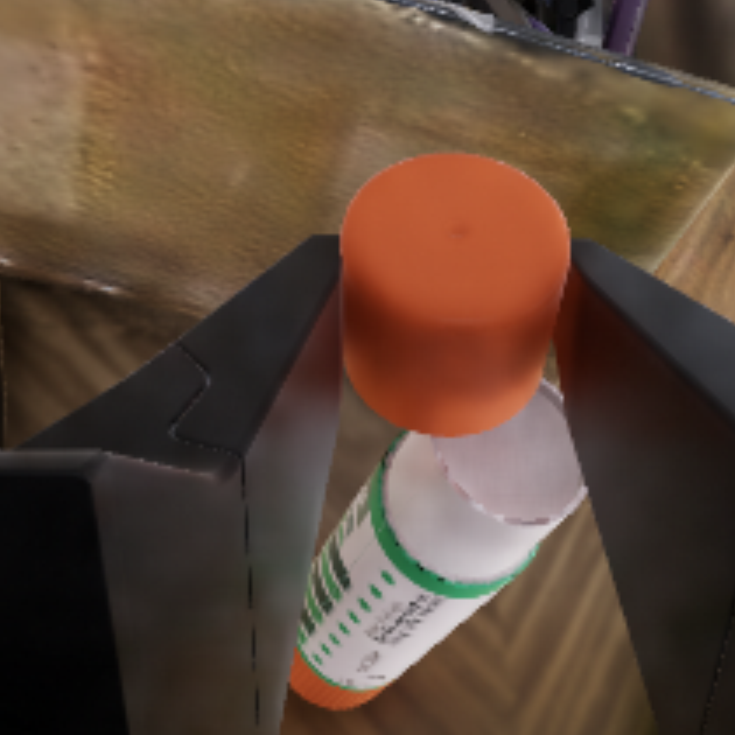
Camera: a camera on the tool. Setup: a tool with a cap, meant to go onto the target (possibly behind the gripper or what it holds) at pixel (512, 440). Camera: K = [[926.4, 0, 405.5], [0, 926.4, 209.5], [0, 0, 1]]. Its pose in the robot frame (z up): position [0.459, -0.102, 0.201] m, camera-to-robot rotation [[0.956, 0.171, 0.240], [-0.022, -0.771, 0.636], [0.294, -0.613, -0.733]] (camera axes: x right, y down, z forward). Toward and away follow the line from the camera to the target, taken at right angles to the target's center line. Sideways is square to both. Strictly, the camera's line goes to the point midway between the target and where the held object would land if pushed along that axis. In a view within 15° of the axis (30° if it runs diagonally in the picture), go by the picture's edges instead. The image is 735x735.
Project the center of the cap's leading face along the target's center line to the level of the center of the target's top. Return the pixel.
[426, 374]

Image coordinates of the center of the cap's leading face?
[443, 346]

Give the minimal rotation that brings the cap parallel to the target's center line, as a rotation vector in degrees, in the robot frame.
[2, 15, 0]

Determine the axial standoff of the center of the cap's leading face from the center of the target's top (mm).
7 mm

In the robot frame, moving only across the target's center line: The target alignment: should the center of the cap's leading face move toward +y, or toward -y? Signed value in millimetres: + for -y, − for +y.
8

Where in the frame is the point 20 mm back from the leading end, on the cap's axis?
[454, 247]

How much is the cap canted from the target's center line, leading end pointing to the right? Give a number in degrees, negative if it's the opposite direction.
13.7

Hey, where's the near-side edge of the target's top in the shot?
[468, 504]

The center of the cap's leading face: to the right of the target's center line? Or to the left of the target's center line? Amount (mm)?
left, 14 mm

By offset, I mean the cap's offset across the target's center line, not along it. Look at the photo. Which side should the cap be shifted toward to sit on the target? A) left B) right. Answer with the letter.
B

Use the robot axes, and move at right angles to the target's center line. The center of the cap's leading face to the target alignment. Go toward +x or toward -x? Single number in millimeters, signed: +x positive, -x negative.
12

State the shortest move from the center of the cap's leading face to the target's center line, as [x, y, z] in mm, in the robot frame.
[11.6, -8.1, 0.0]

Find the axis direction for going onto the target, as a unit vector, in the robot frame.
[0.00, 0.00, -1.00]
